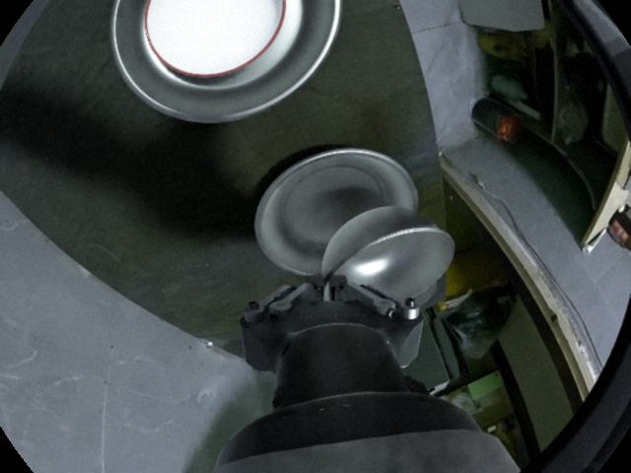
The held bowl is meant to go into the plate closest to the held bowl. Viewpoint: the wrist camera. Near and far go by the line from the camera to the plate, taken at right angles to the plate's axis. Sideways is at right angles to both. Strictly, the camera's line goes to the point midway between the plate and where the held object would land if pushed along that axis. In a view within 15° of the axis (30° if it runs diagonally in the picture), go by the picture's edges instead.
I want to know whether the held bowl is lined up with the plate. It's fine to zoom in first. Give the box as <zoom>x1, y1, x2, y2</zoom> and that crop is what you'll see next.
<zoom>170, 50, 480, 360</zoom>
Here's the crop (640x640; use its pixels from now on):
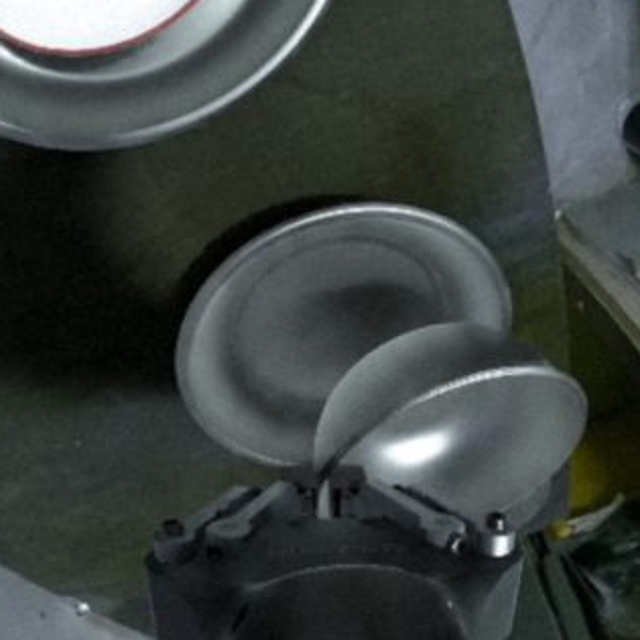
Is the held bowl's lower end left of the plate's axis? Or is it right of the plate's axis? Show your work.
Leading end at (418, 386), plate at (353, 366)
Gap along the axis ≈ 14.8 mm
Pushed straight in, it lands at (409, 365)
Its miss has a component of 52.0 px right
Scale that way ≈ 2.06 px/mm
Offset = 52.0 / 2.06 = 25.2 mm
Answer: Right
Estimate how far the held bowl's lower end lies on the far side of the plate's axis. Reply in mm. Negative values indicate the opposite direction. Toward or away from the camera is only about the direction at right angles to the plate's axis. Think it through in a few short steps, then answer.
Leading end at (418, 386), plate at (353, 366)
Gap along the axis ≈ 14.8 mm
Pushed straight in, it lands at (409, 365)
Its miss has a component of 19.8 px farther from the camera
Scale that way ≈ 1.44 px/mm
Offset = 19.8 / 1.44 = 13.8 mm
Answer: 13.8
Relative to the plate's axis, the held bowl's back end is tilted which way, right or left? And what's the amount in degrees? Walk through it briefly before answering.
Leading end at (418, 386)
50 mm back along its center line: (456, 473)
If it were straight, that would be at (454, 471)
The difference has a component of 1.8 px right
At about 2.38 px/mm, that's 1.8 / 2.38 = 0.8 mm
Its back end leans asin(0.8 / 50) = 1° that way, so its leading end points left
Answer: Right, 1°
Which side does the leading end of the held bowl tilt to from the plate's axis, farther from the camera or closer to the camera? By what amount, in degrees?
Closer, 3°
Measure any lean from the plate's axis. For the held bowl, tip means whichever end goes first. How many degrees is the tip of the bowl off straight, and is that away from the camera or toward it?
3°, toward the camera
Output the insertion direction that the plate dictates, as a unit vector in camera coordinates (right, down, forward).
[-0.16, -0.69, 0.70]
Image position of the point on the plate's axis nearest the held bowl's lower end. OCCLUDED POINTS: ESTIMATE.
(361, 388)
